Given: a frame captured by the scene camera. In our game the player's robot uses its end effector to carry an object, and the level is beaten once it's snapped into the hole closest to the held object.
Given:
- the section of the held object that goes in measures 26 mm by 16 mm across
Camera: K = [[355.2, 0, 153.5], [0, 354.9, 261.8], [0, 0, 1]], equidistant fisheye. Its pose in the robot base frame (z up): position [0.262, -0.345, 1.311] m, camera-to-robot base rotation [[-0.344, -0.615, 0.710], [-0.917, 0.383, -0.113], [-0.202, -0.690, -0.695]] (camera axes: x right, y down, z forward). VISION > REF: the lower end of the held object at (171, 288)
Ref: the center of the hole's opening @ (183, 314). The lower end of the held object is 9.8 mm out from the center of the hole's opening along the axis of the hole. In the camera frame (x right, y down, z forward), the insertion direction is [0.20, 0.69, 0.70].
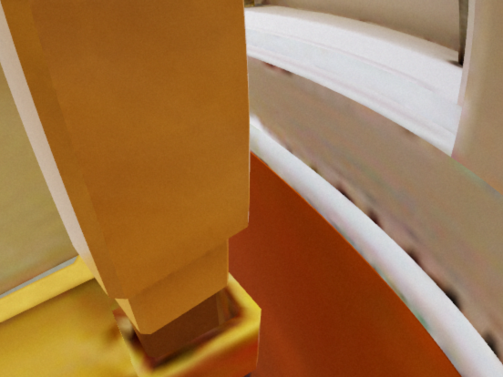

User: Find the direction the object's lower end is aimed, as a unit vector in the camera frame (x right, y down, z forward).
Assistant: [0.16, 0.67, 0.73]
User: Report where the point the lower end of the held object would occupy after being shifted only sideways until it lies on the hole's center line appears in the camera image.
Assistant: (177, 291)
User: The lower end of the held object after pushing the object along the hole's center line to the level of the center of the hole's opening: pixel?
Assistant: (177, 311)
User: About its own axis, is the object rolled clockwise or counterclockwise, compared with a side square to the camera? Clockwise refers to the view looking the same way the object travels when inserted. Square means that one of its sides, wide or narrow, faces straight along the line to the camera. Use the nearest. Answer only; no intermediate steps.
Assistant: Counterclockwise
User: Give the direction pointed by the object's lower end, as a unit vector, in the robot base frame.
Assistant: [0.05, 0.03, -1.00]
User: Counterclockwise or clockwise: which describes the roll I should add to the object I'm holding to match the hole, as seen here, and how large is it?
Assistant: Clockwise, 7°.
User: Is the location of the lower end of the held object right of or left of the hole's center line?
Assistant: Left
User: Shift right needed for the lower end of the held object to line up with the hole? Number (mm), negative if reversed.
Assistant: +1.2
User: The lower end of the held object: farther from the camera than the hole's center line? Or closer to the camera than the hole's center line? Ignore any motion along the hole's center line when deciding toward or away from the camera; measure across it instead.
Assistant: Farther
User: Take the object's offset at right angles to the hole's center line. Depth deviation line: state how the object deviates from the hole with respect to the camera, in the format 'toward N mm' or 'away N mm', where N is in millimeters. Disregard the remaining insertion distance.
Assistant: away 1.2 mm
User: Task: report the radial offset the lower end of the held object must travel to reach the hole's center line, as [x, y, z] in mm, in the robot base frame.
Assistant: [-1.5, -1.0, 0.0]
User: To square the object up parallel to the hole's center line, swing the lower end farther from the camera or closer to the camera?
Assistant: Closer
